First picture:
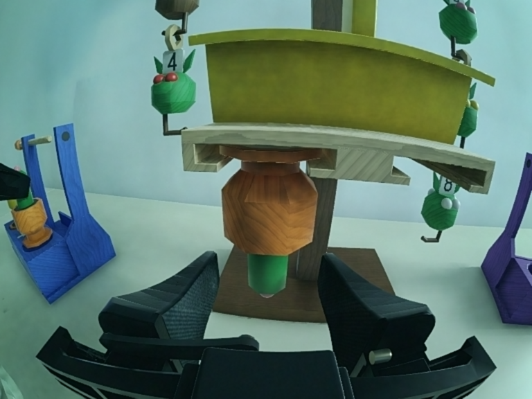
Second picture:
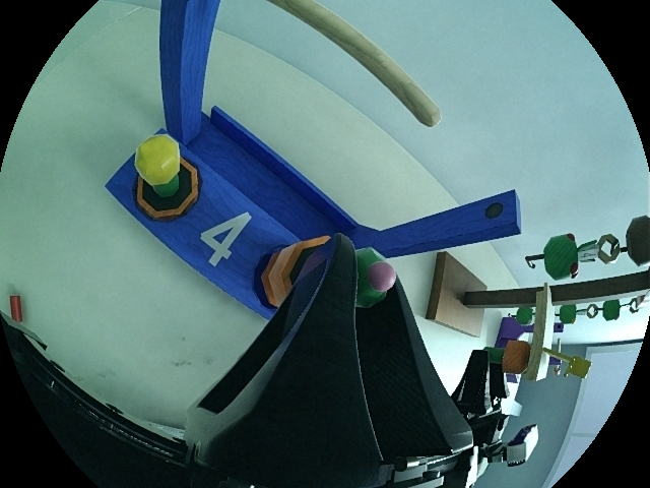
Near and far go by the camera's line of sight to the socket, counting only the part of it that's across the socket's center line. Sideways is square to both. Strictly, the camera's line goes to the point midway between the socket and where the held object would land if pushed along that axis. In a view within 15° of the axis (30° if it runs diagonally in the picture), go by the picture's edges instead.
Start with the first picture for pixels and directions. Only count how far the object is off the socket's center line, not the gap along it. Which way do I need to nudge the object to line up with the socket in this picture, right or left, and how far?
Left, 2.2 mm

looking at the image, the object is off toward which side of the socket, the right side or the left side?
the right side

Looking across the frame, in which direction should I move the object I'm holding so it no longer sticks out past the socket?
To the left.
